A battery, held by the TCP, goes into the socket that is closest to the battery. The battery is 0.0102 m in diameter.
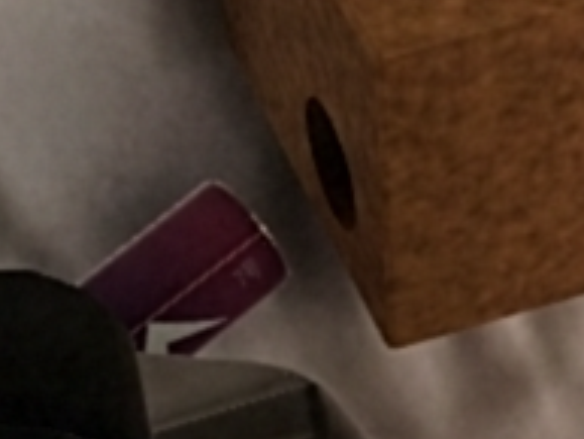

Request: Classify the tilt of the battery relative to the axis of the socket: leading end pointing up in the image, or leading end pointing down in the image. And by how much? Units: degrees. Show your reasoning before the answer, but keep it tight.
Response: Leading end at (254, 224)
10 mm back along its center line: (158, 301)
If it were straight, that would be at (136, 258)
The difference has a component of 47.6 px down in the image
At about 12.6 px/mm, that's 47.6 / 12.6 = 3.8 mm
Its back end leans asin(3.8 / 10) = 22° that way, so its leading end points up in the image
So: Up, 22 deg
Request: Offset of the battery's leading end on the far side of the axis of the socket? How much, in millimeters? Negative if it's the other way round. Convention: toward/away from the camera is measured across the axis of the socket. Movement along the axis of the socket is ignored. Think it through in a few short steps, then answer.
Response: Leading end at (254, 224), socket at (330, 164)
Gap along the axis ≈ 5.5 mm
Pushed straight in, it lands at (319, 206)
Its miss has a component of 22.4 px farther from the camera
Scale that way ≈ 2.72 px/mm
Offset = 22.4 / 2.72 = 8.2 mm
So: +8.2
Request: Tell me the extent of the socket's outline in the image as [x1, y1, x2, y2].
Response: [305, 96, 355, 232]
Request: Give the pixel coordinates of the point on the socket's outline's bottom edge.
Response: (350, 232)
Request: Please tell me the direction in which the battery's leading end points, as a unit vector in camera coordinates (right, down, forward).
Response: [0.79, -0.60, 0.14]
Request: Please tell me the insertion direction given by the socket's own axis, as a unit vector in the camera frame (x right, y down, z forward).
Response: [0.96, -0.26, 0.10]
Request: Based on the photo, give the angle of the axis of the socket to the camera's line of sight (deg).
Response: 77 deg
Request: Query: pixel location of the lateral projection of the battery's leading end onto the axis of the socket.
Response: (262, 183)
